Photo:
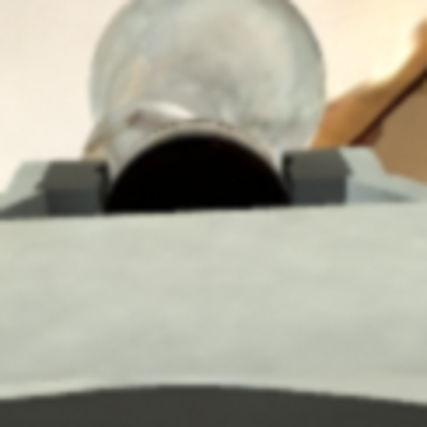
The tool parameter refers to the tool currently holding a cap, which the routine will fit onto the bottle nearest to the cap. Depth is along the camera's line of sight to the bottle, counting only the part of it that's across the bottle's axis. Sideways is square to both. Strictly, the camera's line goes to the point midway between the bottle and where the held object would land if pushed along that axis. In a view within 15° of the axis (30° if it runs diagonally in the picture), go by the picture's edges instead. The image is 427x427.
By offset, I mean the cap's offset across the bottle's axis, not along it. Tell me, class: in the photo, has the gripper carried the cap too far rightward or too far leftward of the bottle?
It has carried it too far rightward.
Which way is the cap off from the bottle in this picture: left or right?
right
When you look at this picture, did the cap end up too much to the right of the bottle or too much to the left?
right
